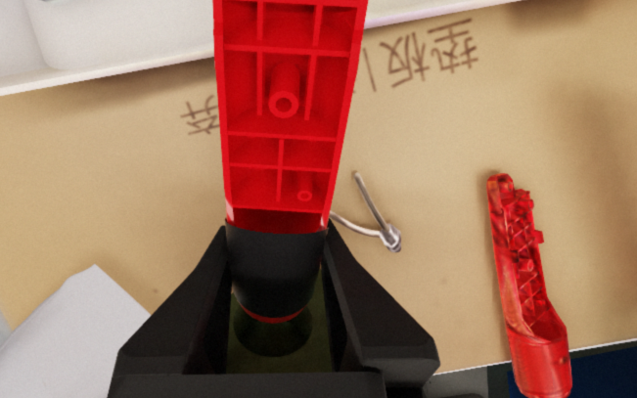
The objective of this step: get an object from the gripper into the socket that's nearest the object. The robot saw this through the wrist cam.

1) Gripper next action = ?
Swing the object's rear end 7° away from the camera, pivoting on its leading end. Move the object 6.4 mm toward the camera. Then push it straight in.

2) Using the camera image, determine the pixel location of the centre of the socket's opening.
(273, 321)

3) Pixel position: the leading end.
(272, 291)

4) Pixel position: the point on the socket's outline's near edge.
(272, 357)

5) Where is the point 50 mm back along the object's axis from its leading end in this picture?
(276, 224)

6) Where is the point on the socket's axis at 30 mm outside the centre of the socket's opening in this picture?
(273, 284)

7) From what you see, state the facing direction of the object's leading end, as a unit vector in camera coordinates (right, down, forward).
[-0.03, 0.59, 0.80]

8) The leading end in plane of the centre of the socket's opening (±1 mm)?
no

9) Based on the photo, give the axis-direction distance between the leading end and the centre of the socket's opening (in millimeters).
16.6 mm

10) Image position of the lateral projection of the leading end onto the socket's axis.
(273, 301)

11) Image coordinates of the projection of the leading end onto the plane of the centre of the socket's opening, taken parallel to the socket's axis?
(272, 310)

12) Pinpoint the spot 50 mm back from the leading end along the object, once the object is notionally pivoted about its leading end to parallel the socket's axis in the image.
(273, 213)
